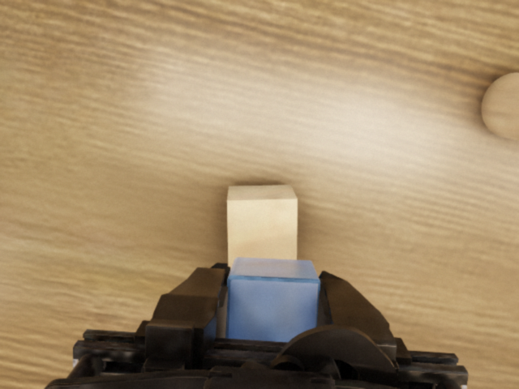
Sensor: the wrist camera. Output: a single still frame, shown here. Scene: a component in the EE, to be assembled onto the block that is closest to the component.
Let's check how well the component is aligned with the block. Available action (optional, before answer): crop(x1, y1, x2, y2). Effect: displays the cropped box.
crop(190, 120, 430, 360)
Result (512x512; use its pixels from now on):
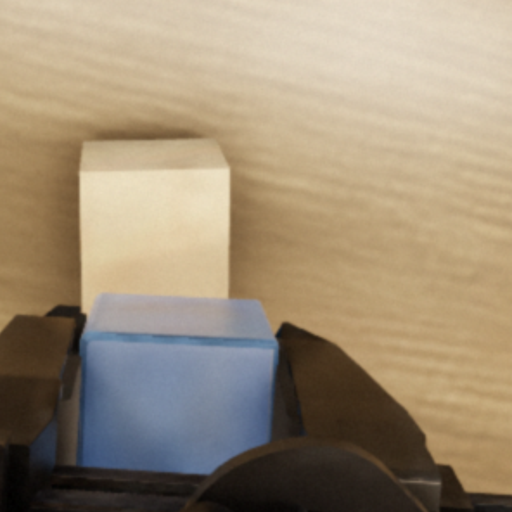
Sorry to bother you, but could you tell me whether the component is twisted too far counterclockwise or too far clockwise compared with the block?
Clockwise
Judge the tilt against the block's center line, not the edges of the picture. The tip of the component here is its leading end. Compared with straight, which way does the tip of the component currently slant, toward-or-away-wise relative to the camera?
Away from the camera
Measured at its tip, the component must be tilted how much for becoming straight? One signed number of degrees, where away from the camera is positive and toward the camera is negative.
-9.6°
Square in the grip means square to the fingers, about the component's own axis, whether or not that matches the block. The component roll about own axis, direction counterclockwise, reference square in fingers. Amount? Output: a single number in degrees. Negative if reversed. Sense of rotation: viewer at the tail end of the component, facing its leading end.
+0.9
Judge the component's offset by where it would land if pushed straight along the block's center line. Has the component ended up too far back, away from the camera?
Yes
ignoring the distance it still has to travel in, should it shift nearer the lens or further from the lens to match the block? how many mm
nearer the lens, 0.7 mm
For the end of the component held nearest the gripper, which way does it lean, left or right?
left
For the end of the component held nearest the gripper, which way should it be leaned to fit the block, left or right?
right
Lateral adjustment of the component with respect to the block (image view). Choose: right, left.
Left
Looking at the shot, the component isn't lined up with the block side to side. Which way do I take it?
Left
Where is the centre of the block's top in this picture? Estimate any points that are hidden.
(155, 318)
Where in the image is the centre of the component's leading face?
(173, 379)
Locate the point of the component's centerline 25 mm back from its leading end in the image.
(174, 425)
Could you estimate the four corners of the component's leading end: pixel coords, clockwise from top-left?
(93, 291), (261, 300), (253, 465), (86, 457)
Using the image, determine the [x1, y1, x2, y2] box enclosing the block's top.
[78, 168, 231, 459]
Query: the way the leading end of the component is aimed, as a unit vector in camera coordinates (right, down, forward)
[0.02, -0.07, 1.00]
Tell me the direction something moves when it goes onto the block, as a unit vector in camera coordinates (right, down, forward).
[-0.04, -0.23, 0.97]
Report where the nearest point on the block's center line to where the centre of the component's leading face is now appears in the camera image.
(162, 376)
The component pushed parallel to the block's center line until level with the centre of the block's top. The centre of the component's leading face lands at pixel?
(165, 320)
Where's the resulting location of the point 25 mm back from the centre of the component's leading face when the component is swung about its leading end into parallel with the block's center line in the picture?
(184, 450)
